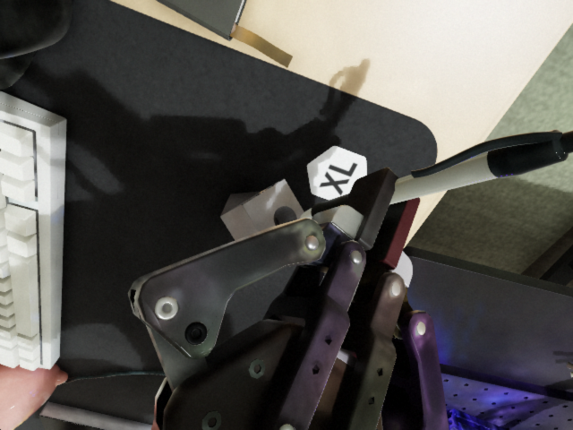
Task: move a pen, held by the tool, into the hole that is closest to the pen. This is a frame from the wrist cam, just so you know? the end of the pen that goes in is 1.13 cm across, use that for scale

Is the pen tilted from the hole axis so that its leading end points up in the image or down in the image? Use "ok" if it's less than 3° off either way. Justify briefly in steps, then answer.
Leading end at [302, 217]
50 mm back along its center line: [356, 202]
If it were straight, that would be at [357, 199]
The difference has a component of 2.4 px down in the image
At about 2.01 px/mm, that's 2.4 / 2.01 = 1.2 mm
Its tail end leans asin(1.2 / 50) = 1° that way, so its leading end points up in the image
Final answer: ok
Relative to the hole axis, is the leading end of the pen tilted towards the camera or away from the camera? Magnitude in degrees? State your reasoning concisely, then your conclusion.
If it were straight, the pen would be seen about 35° from end-on
It's seen about 34° from end-on
Its tail end leans 35 - 34 = 1° towards the camera, so its leading end points away from the camera
Final answer: away, 1°
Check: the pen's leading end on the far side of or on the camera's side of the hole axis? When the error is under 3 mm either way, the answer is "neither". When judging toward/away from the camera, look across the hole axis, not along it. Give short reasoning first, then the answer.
Leading end at [302, 217], hole at [285, 219]
Gap along the axis ≈ 1.9 mm
Pushed straight in, it lands at [301, 218]
Its miss has a component of 14.8 px away from the camera
Scale that way ≈ 1.33 px/mm
Offset = 14.8 / 1.33 = 11.1 mm
Final answer: far side
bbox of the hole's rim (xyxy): [273, 206, 297, 232]
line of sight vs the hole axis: 32°
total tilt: 2°
